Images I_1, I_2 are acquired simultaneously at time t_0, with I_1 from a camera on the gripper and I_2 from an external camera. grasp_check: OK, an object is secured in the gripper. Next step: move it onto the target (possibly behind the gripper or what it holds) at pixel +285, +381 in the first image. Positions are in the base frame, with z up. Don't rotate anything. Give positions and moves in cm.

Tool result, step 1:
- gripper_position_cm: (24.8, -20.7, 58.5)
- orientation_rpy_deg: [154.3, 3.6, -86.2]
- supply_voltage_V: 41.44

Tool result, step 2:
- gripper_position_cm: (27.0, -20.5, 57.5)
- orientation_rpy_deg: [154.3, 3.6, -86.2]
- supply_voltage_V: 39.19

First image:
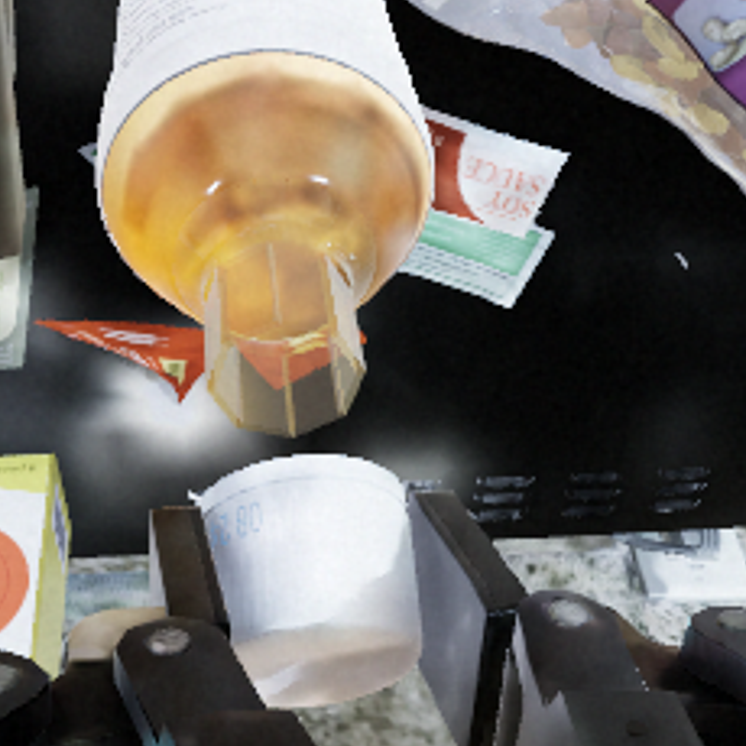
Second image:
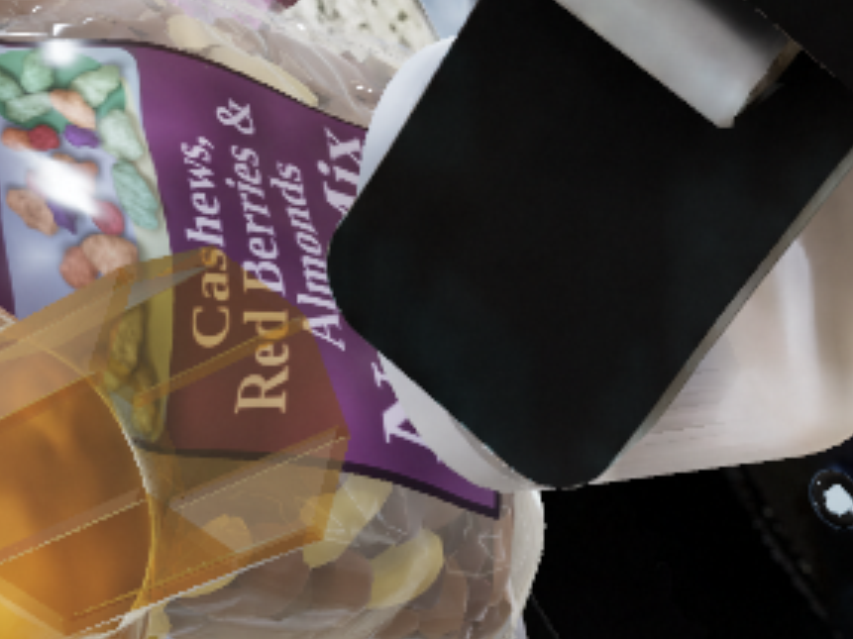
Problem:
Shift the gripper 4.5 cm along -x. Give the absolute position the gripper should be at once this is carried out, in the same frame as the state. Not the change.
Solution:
(22.5, -20.5, 57.5)
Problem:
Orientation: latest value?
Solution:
[154.3, 3.6, -86.2]
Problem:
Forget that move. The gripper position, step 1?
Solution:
(24.8, -20.7, 58.5)
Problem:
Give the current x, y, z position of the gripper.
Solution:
(27.0, -20.5, 57.5)
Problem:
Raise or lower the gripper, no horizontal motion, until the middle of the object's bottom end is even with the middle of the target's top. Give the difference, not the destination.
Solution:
(0.0, 0.0, -2.9)
